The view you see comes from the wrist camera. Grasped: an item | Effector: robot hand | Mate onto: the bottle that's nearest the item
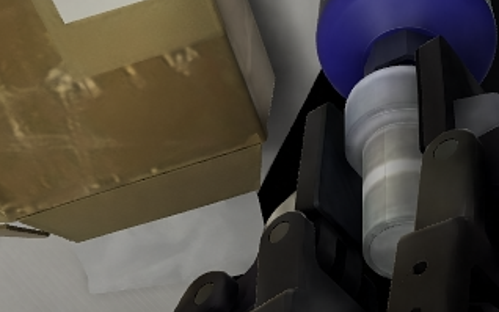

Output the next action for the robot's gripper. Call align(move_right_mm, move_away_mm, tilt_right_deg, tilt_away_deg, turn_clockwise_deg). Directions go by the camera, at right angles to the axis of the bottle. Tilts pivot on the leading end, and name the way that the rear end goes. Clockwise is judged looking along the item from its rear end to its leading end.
align(1.6, 2.2, 0, -1, 0)

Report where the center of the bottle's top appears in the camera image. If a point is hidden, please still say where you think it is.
(409, 92)

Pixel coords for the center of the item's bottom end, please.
(403, 112)

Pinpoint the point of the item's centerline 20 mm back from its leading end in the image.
(406, 167)

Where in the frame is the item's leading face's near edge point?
(400, 64)

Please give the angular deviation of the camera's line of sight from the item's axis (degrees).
39.0

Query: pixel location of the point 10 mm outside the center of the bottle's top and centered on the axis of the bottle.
(410, 115)

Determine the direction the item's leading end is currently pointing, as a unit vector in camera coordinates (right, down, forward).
[0.01, -0.61, 0.79]

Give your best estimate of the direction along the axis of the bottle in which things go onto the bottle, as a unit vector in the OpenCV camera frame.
[0.01, -0.59, 0.80]

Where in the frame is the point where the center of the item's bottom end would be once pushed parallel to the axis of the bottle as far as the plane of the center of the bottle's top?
(402, 85)

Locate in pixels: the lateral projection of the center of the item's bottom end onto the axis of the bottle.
(410, 118)
